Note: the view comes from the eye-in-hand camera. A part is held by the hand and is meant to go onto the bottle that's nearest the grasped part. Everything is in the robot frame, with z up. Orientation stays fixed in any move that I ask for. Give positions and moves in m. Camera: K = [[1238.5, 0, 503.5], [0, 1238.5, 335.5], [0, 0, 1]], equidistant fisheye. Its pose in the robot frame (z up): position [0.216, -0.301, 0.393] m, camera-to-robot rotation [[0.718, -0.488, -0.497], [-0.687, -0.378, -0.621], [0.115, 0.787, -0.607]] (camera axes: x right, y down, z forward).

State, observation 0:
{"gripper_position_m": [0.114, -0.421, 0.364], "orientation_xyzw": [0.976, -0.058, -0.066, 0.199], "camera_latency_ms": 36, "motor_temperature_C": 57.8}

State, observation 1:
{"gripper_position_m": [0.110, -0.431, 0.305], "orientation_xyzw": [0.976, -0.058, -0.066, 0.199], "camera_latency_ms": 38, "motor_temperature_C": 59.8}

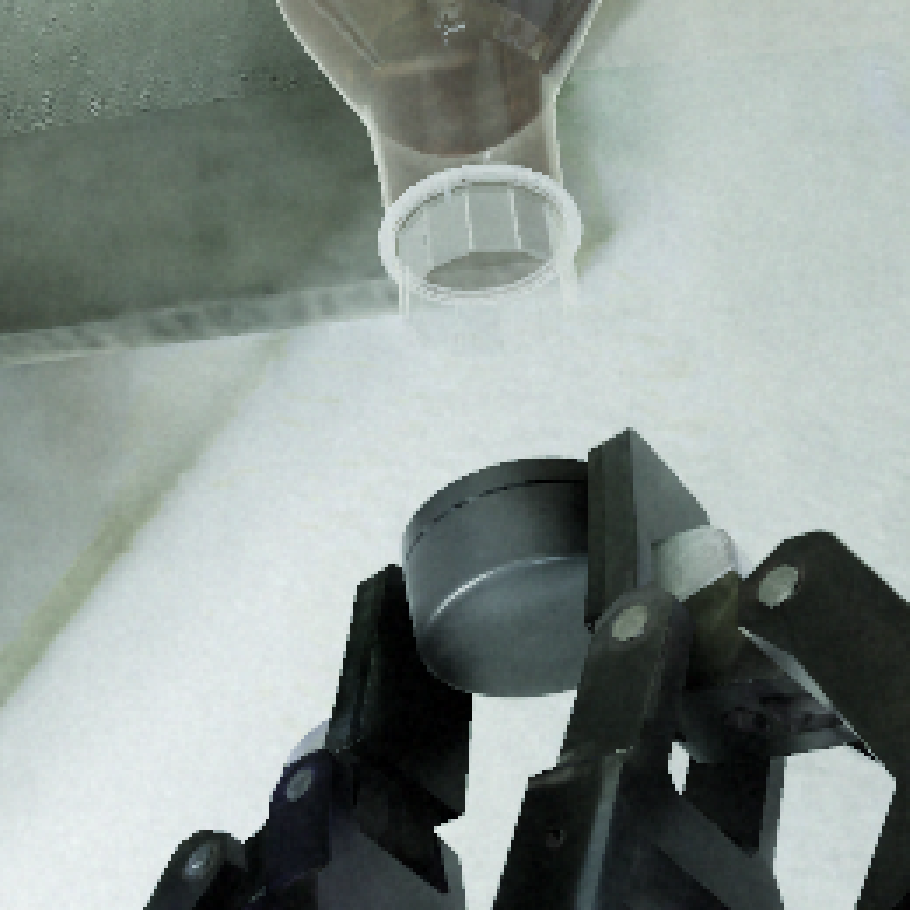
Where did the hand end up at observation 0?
[0.114, -0.421, 0.364]
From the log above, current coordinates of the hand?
[0.110, -0.431, 0.305]
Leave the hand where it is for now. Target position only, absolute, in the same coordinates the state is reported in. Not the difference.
[0.110, -0.431, 0.305]
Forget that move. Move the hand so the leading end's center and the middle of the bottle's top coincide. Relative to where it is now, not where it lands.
[-0.007, -0.008, -0.055]
